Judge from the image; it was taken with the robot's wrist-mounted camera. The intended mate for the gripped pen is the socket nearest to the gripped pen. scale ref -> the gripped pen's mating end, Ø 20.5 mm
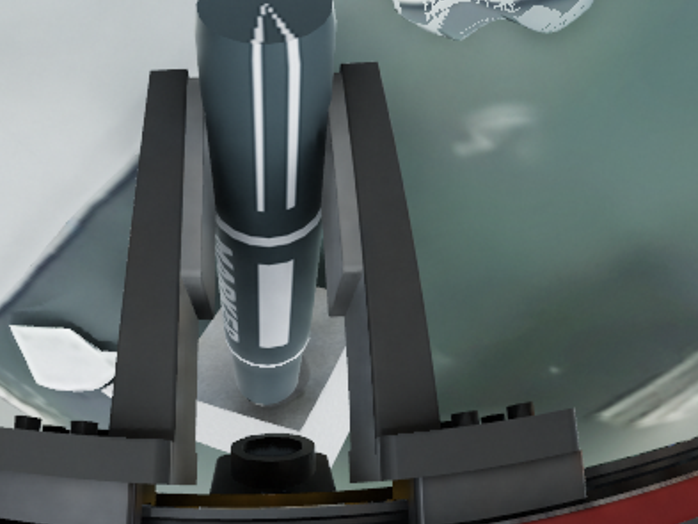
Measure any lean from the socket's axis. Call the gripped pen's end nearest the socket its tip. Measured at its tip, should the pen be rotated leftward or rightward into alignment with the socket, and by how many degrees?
Rightward, 9.3°
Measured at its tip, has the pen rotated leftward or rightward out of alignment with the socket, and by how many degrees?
Leftward, 9.3°
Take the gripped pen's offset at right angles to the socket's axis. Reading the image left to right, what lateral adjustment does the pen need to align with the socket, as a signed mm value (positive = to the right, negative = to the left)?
+2.2 mm
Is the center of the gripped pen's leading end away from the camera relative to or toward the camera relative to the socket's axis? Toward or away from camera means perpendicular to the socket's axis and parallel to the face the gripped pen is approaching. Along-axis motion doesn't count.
toward
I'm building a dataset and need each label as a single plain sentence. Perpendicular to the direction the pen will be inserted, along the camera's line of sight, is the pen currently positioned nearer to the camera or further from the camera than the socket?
It is positioned nearer to the camera.
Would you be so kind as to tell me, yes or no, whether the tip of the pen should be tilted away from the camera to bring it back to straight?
No
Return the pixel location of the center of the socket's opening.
(274, 376)
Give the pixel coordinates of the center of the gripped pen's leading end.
(266, 375)
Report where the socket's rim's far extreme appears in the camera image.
(263, 353)
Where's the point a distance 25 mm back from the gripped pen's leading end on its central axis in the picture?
(267, 342)
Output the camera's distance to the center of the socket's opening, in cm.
22.4 cm
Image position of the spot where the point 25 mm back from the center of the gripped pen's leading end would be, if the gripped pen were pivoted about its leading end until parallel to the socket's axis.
(244, 326)
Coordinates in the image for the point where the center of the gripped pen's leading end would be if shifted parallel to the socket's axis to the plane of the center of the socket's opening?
(274, 391)
